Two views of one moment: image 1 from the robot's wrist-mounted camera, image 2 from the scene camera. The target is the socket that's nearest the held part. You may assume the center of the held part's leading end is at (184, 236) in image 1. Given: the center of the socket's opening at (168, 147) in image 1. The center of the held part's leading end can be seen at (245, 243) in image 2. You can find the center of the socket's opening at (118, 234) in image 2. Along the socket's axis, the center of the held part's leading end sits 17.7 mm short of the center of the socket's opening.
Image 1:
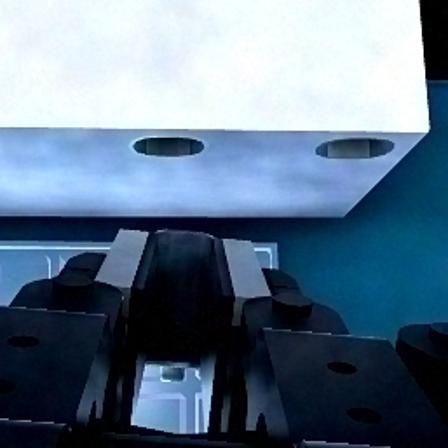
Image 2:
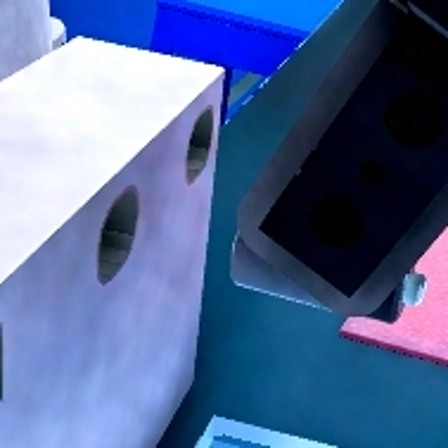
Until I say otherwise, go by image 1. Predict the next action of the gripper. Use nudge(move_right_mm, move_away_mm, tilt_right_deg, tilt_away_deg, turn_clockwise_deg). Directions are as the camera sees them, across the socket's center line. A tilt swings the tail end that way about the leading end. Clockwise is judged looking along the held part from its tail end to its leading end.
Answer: nudge(-2.9, 1.5, 6, 1, 0)
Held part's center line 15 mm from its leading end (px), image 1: (177, 316)
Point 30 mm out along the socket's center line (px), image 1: (169, 303)
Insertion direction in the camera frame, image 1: [-0.02, -0.97, 0.24]
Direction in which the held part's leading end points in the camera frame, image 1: [0.07, -0.96, 0.26]
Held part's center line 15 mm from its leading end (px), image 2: (344, 270)
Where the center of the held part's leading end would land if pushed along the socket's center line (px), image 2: (127, 216)
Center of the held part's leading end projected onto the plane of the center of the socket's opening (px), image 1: (184, 144)

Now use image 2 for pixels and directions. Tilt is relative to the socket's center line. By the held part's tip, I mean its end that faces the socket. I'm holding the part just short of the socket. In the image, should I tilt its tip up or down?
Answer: Down

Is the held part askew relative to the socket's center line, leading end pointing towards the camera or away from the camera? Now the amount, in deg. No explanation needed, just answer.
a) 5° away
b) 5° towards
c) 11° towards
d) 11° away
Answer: a

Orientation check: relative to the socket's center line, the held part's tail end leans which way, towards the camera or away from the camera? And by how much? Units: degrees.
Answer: 5° towards
